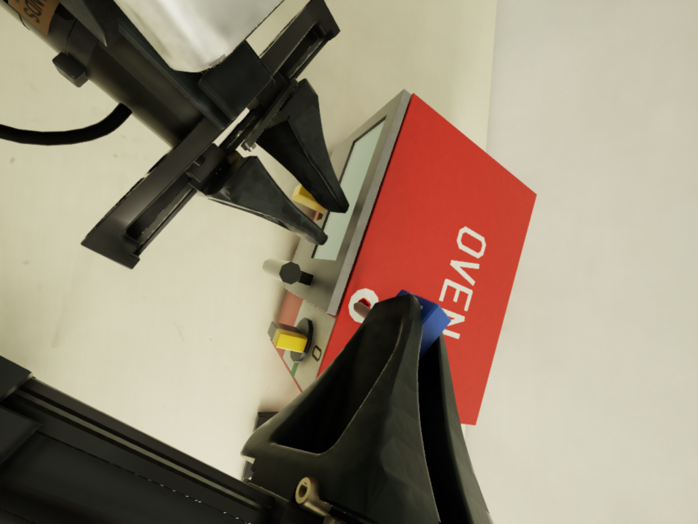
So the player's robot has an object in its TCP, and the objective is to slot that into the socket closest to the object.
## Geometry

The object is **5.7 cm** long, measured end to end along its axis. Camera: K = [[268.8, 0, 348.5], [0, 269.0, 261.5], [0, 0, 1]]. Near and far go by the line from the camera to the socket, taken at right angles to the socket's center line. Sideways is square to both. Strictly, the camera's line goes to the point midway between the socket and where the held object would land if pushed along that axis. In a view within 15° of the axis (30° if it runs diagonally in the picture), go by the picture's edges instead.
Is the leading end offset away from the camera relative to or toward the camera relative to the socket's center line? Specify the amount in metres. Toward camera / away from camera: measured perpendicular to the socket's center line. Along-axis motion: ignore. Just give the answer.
Toward, 0.0077 m

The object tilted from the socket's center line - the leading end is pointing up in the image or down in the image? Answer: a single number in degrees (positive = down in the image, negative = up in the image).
-7

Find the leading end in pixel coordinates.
(355, 304)

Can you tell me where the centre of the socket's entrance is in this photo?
(364, 305)

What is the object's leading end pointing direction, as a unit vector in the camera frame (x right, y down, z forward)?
[-0.37, -0.14, 0.92]

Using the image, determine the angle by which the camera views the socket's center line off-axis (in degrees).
32 deg

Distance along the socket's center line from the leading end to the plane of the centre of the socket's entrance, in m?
0.0031 m

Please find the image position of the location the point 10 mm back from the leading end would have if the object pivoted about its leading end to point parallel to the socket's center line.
(363, 308)

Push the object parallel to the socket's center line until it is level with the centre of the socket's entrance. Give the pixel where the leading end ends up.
(352, 303)
